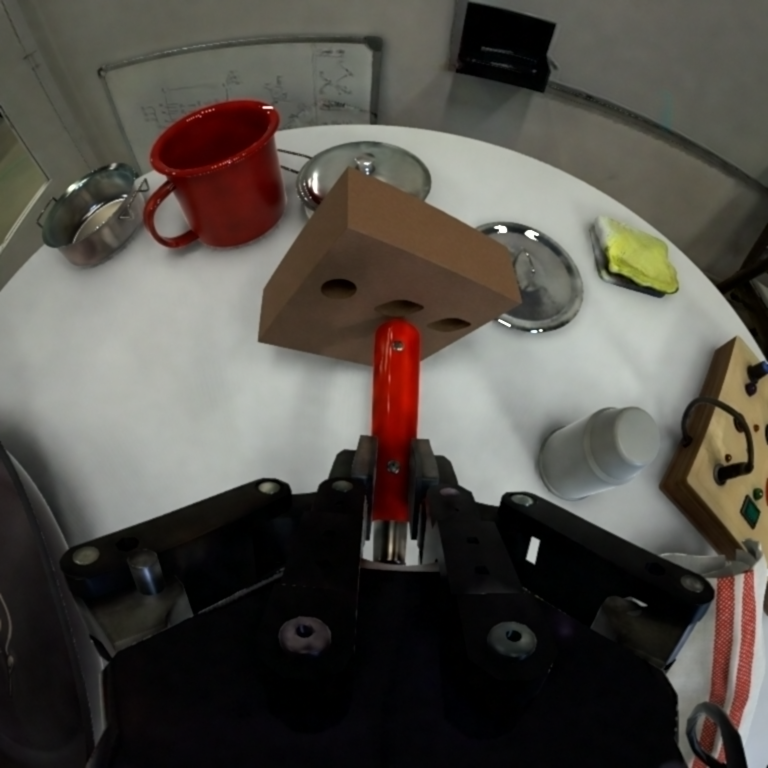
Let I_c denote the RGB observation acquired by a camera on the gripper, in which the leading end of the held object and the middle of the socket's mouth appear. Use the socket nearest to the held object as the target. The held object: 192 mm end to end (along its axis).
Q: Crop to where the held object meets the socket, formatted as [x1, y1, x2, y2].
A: [310, 280, 490, 460]
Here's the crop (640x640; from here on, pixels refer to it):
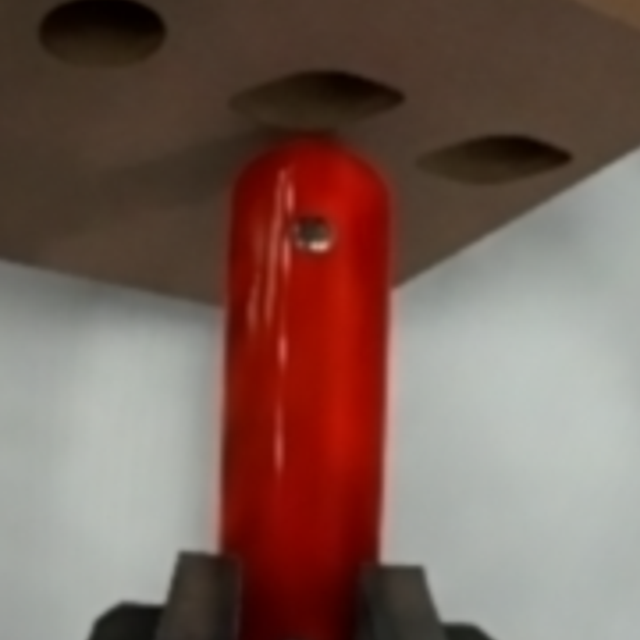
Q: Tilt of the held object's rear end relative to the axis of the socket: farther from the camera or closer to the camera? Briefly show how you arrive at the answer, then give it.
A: If it were straight, the held object would be seen about 60° from end-on
It's seen about 54° from end-on
Its rear end leans 60 - 54 = 6° closer to the camera, so its leading end points farther from the camera
Answer: closer
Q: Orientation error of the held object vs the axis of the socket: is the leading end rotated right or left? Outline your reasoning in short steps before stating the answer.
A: Leading end at [313, 147]
50 mm back along its center line: [300, 526]
If it were straight, that would be at [341, 539]
The difference has a component of 39.6 px left
At about 9.11 px/mm, that's 39.6 / 9.11 = 4.3 mm
Its rear end leans asin(4.3 / 50) = 5° that way, so its leading end points right
Answer: right
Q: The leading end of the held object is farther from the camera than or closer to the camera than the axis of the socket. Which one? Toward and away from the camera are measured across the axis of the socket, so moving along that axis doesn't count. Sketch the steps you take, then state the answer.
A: Leading end at [313, 147], socket at [316, 100]
Gap along the axis ≈ 1.4 mm
Pushed straight in, it lands at [312, 137]
Its miss has a component of 36.6 px farther from the camera
Scale that way ≈ 4.17 px/mm
Offset = 36.6 / 4.17 = 8.8 mm
Answer: farther
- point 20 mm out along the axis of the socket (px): [328, 250]
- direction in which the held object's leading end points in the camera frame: [0.05, -0.89, 0.45]
